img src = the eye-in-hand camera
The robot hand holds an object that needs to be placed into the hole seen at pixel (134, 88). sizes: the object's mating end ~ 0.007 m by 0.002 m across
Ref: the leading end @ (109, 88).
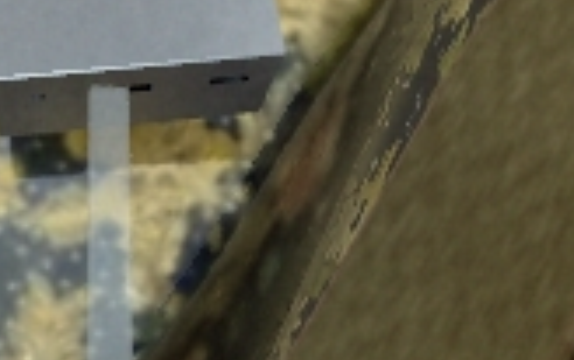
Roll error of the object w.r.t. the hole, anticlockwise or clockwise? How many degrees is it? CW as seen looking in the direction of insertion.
Hard to tell from this view: probably between 11° clockwise and 30° anticlockwise. I'd look again from closer, or from another side.

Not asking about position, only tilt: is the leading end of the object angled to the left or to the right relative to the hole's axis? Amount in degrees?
5° right

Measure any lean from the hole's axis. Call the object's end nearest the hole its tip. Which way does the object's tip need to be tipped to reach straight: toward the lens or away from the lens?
Toward the lens, by 9°.

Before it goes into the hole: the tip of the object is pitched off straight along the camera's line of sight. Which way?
Away from the lens

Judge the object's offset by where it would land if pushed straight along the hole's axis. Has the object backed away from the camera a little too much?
No

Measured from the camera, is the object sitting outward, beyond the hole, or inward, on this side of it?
Inward

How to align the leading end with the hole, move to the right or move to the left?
Right

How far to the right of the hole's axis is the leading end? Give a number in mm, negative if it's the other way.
-4.5
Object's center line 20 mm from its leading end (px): (109, 188)
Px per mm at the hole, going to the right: 5.4
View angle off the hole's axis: 65°
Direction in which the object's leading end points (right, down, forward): [-0.02, -0.88, 0.48]
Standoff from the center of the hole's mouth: 2.9 mm
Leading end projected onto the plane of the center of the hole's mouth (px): (107, 73)
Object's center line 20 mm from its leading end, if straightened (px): (122, 194)
